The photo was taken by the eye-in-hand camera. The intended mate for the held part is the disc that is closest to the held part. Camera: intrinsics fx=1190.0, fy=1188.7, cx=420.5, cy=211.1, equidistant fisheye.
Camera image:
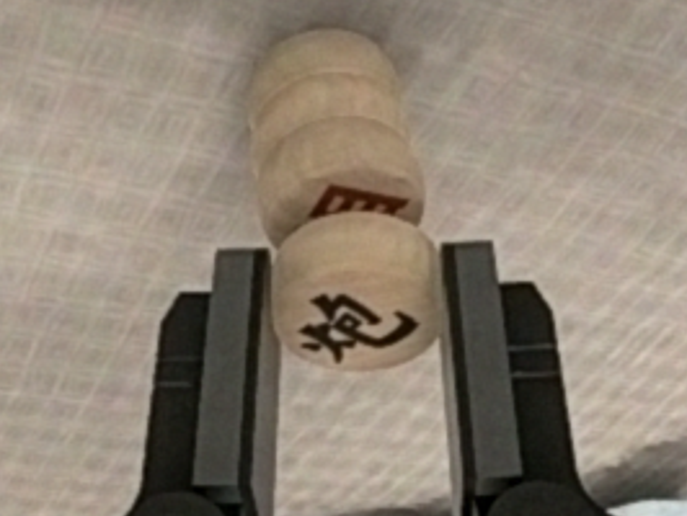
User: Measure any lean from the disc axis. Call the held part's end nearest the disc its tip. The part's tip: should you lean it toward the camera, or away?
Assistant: toward

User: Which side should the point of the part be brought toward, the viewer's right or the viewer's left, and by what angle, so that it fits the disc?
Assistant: The viewer's left, 9°
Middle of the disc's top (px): (347, 223)
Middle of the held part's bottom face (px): (357, 264)
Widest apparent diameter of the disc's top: 162 px
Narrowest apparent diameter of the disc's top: 100 px
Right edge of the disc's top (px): (426, 204)
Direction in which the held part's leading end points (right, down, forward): [-0.05, -0.73, 0.69]
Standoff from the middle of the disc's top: 7 mm
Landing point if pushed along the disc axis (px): (348, 224)
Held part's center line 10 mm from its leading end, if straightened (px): (371, 323)
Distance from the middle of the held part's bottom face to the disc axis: 0 mm
